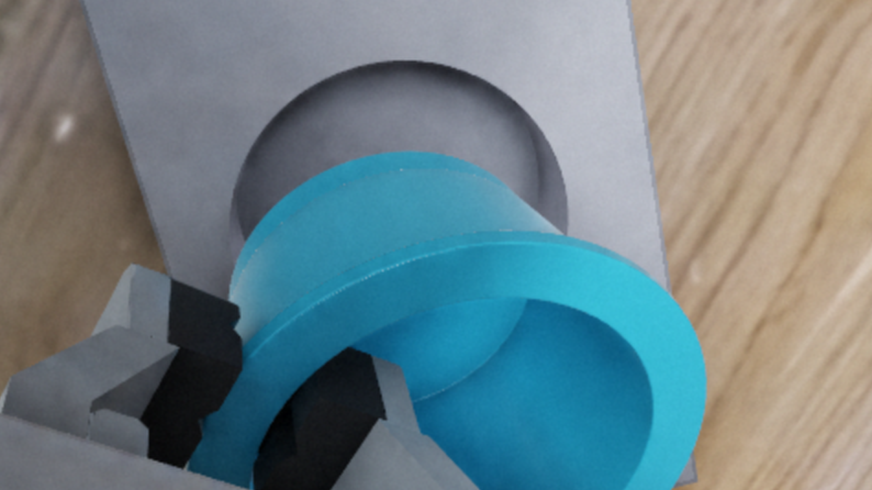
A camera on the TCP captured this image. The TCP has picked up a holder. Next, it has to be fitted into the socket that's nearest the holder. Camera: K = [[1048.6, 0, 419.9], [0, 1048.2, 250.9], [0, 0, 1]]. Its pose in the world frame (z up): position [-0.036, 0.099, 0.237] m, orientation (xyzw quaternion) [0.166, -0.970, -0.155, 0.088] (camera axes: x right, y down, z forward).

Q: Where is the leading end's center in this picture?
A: (388, 290)
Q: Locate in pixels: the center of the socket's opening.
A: (402, 231)
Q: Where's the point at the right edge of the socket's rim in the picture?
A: (564, 184)
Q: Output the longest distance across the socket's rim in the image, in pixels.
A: 340
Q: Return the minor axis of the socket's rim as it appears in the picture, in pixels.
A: 320
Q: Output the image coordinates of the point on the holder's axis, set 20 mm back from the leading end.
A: (418, 364)
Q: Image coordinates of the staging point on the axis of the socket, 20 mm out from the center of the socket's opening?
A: (413, 267)
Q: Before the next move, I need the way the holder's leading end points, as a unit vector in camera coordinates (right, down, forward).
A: [-0.26, -0.55, 0.79]
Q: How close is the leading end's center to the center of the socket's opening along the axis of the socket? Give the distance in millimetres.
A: 22 mm
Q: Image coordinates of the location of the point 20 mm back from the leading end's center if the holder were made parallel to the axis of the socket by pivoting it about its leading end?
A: (400, 337)
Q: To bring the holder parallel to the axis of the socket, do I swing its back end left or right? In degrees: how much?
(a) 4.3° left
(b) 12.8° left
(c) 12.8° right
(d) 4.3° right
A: a
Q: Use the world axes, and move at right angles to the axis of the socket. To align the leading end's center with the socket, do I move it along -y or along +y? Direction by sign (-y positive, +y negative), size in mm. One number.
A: 5
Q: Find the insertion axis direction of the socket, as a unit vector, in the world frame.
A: [0.00, 0.00, -1.00]
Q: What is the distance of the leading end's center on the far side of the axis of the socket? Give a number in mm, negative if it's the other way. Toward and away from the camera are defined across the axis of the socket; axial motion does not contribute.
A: 2
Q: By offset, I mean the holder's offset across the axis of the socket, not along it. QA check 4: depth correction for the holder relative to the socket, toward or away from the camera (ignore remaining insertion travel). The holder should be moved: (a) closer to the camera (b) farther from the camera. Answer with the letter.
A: a
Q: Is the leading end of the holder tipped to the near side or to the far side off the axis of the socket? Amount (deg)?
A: 16.9° to the near side
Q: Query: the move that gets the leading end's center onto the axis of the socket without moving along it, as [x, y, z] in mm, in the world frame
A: [-3.1, -4.8, 0.0]
